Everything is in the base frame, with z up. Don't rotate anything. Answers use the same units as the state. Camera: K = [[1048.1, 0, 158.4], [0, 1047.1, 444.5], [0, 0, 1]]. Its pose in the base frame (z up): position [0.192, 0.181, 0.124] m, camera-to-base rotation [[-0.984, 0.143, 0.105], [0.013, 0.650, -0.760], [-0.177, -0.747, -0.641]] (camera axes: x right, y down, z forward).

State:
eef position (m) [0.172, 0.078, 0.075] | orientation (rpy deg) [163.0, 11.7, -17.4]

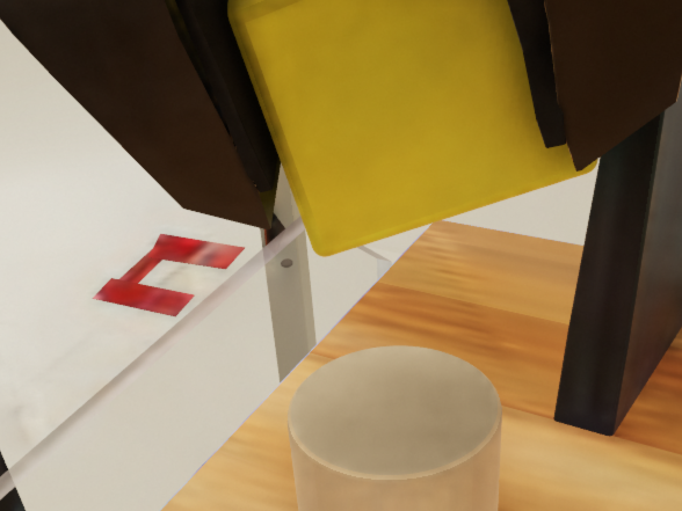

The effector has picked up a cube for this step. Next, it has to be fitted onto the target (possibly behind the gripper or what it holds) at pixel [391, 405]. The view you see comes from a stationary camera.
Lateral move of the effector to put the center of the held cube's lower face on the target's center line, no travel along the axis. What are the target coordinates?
[0.178, 0.076, 0.075]

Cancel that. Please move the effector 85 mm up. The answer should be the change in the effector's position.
[0.000, 0.000, 0.085]

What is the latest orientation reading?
[163.0, 11.7, -17.4]
